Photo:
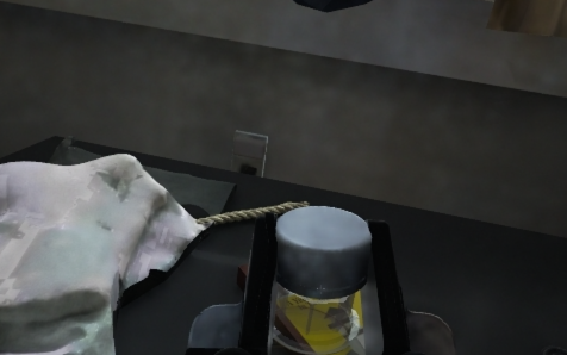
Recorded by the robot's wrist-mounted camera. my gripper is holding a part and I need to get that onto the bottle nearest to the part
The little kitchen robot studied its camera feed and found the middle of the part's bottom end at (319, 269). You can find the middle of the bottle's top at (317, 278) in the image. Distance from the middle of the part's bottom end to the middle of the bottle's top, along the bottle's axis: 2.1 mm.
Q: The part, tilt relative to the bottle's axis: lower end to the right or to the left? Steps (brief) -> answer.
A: Lower end at (319, 269)
10 mm back along its center line: (322, 238)
If it were straight, that would be at (325, 239)
The difference has a component of 3.6 px to the left
At about 3.49 px/mm, that's 3.6 / 3.49 = 1.0 mm
Its tail end leans asin(1.0 / 10) = 6° that way, so its lower end points to the right
=> right

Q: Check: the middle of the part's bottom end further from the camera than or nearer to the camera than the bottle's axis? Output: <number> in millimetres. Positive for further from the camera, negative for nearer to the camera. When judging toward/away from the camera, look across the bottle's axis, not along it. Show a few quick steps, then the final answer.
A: Lower end at (319, 269), bottle at (317, 278)
Gap along the axis ≈ 2.1 mm
Pushed straight on, it lands at (318, 275)
Its miss has a component of 3.1 px further from the camera
Scale that way ≈ 2.04 px/mm
Offset = 3.1 / 2.04 = 1.5 mm
=> +1.5

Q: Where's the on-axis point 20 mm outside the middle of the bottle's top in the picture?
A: (329, 217)

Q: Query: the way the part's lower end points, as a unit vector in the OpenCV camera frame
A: [-0.06, 0.96, 0.28]

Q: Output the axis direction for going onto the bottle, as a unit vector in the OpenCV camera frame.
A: [-0.16, 0.94, 0.31]
